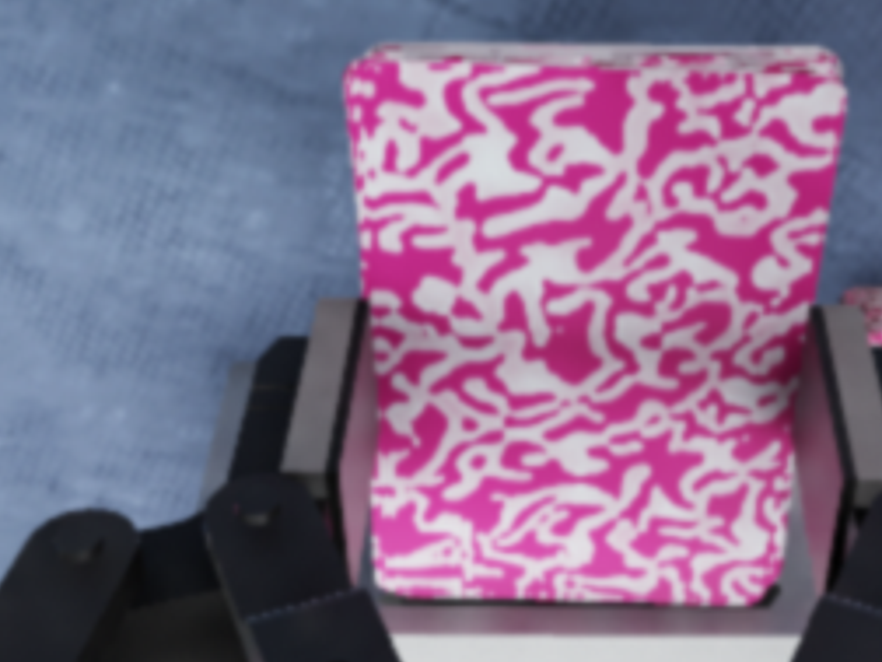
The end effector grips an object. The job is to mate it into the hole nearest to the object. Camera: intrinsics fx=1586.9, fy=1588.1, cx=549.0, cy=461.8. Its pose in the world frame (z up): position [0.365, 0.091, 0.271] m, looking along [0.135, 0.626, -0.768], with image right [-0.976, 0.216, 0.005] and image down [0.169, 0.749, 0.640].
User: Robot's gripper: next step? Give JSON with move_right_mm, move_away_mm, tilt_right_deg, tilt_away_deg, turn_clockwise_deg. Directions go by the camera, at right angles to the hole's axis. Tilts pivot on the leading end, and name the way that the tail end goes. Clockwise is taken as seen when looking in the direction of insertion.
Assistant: {"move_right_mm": 0.2, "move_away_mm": 0.5, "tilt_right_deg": 1, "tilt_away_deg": 0, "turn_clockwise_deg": -1}
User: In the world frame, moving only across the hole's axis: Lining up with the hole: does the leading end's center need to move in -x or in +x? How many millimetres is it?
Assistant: 0 mm
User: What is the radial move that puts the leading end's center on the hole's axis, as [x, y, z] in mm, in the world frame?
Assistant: [-0.2, 0.0, -0.5]
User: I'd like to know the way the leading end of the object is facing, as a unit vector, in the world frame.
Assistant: [0.22, 0.97, -0.01]
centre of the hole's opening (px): (579,593)
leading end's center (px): (578,592)
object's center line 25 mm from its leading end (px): (582,467)
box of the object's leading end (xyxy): [395, 579, 764, 606]
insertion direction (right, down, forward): [-0.02, 0.77, 0.64]
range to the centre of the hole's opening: 24.3 cm
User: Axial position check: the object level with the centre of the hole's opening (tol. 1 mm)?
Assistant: yes
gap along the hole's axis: 1 mm
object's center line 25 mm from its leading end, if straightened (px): (584,467)
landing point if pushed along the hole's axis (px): (578,595)
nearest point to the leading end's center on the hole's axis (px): (580,590)
